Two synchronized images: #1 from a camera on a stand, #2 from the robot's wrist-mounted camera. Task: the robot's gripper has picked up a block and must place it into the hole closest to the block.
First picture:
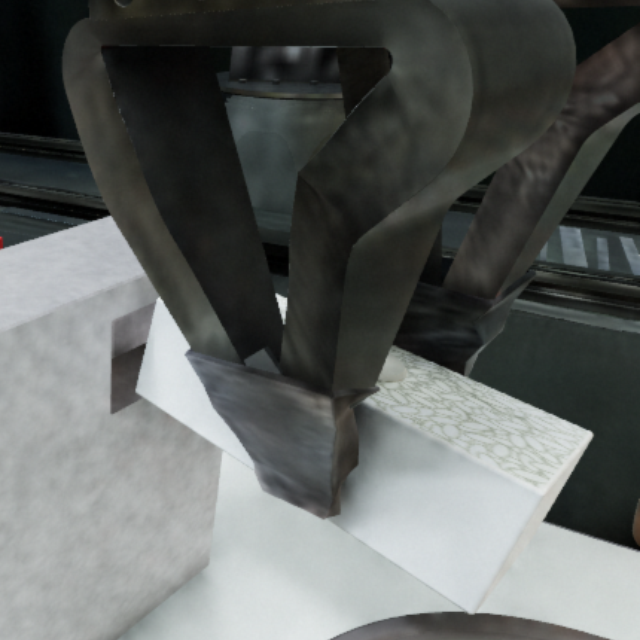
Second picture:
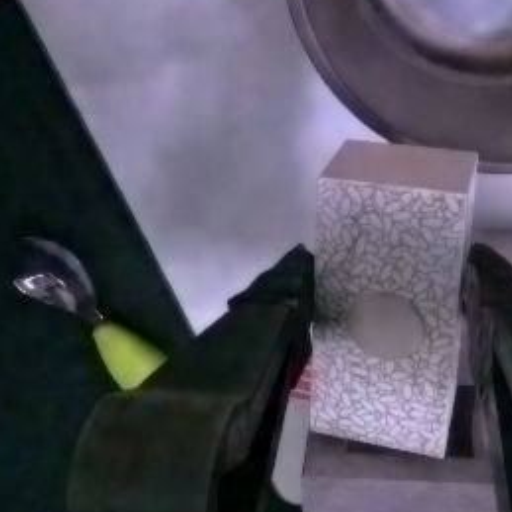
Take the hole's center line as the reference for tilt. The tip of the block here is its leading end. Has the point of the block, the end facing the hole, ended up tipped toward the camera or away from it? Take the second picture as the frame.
Toward the camera
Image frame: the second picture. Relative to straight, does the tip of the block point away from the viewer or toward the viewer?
toward
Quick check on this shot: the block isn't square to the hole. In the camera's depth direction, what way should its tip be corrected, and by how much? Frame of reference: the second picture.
Away from the camera, 3°
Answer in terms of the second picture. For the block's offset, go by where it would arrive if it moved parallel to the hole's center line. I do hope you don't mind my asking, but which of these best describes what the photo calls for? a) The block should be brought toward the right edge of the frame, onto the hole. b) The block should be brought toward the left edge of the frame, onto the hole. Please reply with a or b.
a
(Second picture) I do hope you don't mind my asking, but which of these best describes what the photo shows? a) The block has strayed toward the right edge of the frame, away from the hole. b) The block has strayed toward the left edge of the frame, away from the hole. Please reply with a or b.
b
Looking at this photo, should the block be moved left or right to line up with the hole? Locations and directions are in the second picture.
It should be moved right.
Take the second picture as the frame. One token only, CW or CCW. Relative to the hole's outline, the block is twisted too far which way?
CW
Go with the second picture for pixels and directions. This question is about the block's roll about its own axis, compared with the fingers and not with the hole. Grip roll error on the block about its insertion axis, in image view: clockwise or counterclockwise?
clockwise
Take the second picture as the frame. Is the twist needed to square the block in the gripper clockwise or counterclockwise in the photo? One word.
counterclockwise
